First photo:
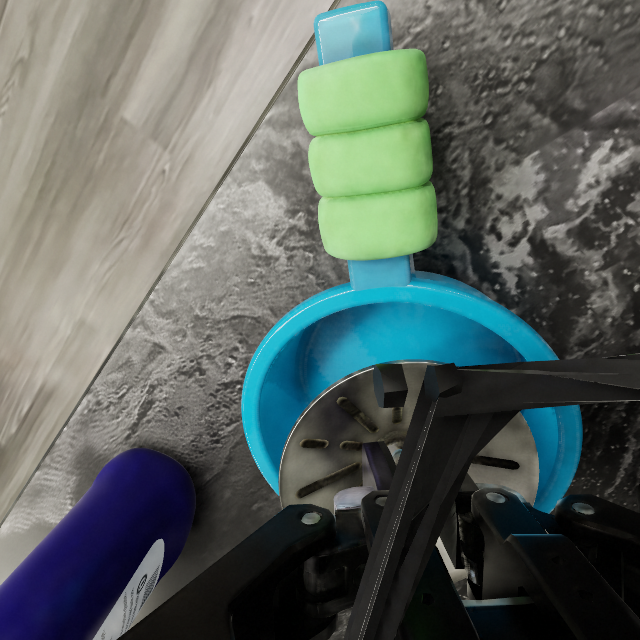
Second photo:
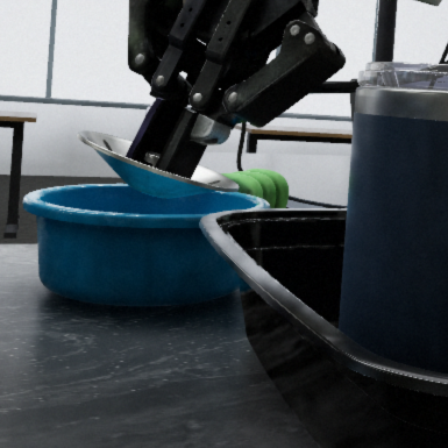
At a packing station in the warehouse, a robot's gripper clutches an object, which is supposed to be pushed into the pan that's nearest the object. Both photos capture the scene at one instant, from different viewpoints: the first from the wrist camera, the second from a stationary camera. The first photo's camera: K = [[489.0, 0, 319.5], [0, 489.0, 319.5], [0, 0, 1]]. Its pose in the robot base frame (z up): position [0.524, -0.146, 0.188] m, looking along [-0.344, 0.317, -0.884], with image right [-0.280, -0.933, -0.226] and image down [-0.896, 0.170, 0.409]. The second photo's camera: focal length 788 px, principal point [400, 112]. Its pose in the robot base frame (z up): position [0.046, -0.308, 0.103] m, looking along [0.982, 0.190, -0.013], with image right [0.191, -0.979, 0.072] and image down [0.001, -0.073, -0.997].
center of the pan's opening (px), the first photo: [398, 439]
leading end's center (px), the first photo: [399, 454]
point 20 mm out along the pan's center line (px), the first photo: [392, 479]
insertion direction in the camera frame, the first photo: [0.23, -0.41, 0.88]
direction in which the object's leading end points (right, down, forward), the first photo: [-0.01, -0.25, 0.97]
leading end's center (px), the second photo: [148, 193]
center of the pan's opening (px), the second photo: [152, 197]
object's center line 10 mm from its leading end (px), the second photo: [155, 174]
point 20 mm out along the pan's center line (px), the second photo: [155, 159]
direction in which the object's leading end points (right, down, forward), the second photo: [-0.35, 0.93, -0.04]
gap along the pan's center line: 2.8 mm
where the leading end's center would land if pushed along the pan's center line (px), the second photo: [147, 198]
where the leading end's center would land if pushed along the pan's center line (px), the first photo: [399, 449]
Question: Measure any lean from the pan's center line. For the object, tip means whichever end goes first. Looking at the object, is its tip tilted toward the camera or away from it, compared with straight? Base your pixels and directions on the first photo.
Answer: away
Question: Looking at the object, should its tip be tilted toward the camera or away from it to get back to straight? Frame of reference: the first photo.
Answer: toward
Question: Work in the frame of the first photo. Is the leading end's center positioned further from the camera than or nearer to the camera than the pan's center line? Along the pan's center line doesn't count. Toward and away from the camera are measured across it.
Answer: further
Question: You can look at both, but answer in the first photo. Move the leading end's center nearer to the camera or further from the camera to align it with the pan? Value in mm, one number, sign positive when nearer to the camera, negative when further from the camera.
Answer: 4.2
